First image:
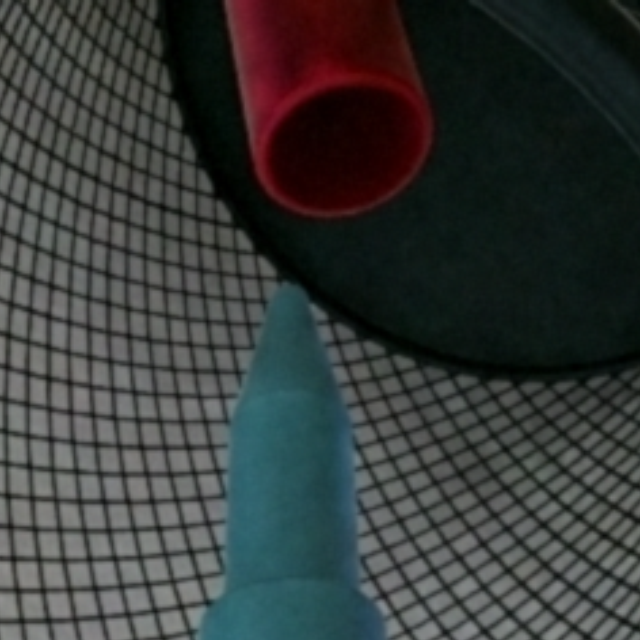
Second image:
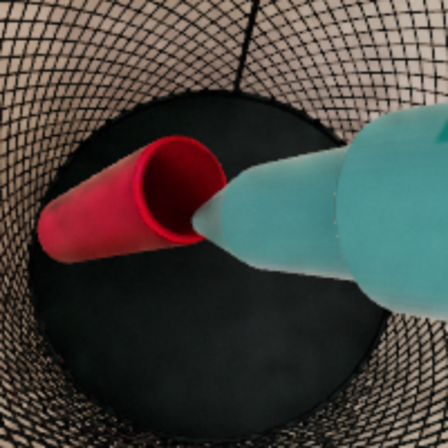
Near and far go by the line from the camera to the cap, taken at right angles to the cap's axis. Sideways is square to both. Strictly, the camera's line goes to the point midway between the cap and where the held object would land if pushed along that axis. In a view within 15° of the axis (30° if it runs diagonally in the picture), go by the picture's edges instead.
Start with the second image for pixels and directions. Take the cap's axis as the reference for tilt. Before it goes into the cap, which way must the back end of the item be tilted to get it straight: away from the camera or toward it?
The back end must be tilted 9° away from the camera.
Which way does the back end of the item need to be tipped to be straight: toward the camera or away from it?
The back end needs to be tipped away from the camera.
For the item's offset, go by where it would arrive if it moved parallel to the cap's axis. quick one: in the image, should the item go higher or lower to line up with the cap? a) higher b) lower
a
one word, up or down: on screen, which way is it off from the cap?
down
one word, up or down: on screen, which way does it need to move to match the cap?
up
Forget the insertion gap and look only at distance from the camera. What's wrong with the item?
Too close to the camera.
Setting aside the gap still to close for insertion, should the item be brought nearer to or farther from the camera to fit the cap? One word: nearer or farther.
farther
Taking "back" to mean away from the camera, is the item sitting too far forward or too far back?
too far forward
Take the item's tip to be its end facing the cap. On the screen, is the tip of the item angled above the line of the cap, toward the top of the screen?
Yes
